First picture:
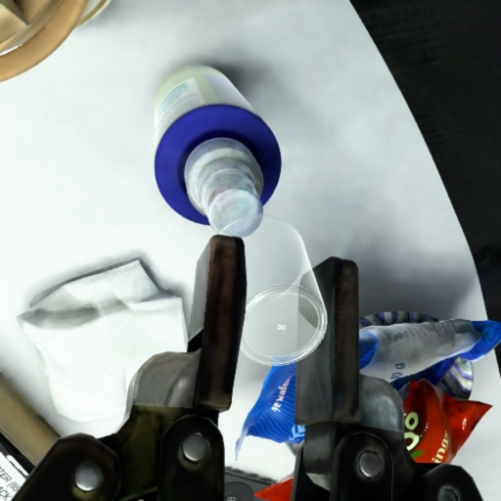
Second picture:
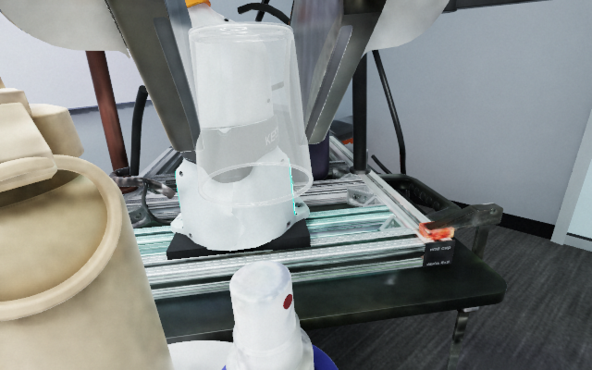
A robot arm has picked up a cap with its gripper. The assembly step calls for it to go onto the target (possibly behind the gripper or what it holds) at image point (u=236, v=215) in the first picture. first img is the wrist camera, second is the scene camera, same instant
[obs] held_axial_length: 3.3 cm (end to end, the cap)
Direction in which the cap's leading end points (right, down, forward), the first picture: [-0.16, -0.42, 0.89]
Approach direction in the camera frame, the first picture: [-0.16, -0.41, 0.90]
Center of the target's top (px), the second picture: [260, 278]
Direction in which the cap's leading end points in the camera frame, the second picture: [0.04, 0.92, 0.38]

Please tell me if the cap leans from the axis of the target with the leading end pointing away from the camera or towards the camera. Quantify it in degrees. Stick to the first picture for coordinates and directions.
1° towards
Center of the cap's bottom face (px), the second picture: [256, 182]
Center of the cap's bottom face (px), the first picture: [256, 260]
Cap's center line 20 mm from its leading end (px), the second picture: [248, 97]
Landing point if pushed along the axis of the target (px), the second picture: [267, 280]
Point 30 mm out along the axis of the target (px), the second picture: [248, 180]

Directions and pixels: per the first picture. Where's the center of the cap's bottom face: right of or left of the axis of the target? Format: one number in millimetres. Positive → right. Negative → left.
1

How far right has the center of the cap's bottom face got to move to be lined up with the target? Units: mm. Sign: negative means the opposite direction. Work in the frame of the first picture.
-1
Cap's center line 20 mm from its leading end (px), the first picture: [270, 297]
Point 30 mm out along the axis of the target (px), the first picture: [251, 255]

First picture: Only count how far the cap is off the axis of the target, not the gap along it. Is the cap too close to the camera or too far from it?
Too far

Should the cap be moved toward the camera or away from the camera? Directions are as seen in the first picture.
toward the camera
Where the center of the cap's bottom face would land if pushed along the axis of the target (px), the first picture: [240, 220]
